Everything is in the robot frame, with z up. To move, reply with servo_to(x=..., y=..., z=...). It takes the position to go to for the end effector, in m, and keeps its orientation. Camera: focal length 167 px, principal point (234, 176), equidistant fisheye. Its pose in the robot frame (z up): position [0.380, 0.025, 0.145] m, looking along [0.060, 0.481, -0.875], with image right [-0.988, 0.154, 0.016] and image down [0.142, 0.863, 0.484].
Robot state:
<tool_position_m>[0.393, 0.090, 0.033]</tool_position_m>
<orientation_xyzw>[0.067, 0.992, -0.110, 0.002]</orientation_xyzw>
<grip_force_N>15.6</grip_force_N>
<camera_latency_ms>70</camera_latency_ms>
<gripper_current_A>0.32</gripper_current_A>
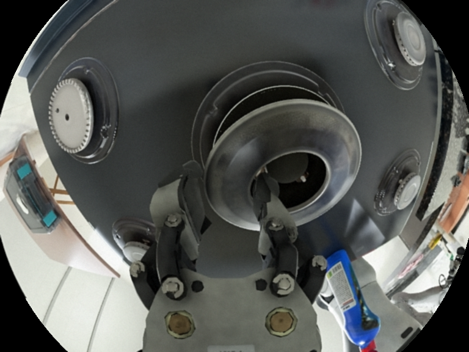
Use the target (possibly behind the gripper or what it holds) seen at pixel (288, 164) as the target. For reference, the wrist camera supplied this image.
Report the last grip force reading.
15.6 N
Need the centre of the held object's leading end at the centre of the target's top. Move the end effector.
servo_to(x=0.388, y=0.083, z=0.013)
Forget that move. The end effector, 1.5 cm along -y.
servo_to(x=0.393, y=0.075, z=0.033)
